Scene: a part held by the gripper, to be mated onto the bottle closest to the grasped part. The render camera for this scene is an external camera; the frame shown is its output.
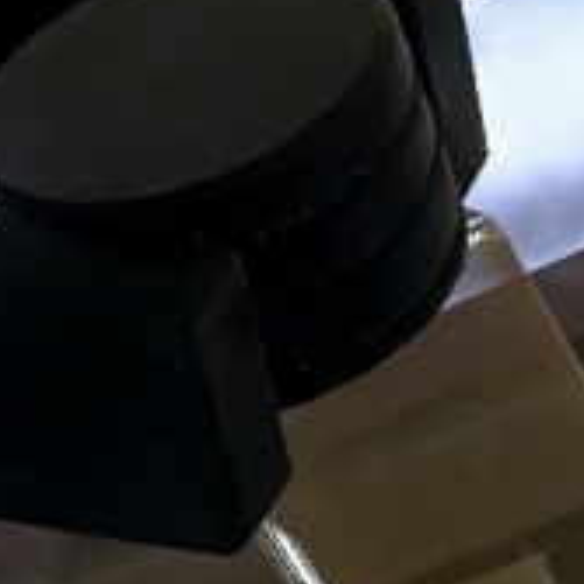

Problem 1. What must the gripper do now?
Tilt the part's top 8° left and 8° away from the camera, pivoting on its bottom. Shift the part 4 mm right and 1 mm toward the camera. Then guide it straight on.

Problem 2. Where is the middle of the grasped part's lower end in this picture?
[259, 289]

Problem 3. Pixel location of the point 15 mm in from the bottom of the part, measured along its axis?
[189, 110]

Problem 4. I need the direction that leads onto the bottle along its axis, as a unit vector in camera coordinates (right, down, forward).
[0.44, 0.79, 0.43]

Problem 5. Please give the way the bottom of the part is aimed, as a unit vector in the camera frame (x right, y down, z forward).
[0.27, 0.80, 0.54]

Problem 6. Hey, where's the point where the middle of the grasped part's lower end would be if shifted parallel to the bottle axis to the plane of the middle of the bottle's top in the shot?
[291, 342]

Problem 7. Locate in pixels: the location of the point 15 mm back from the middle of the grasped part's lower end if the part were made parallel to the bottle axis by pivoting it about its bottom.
[152, 113]

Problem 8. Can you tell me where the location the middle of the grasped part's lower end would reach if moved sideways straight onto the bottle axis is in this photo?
[309, 269]
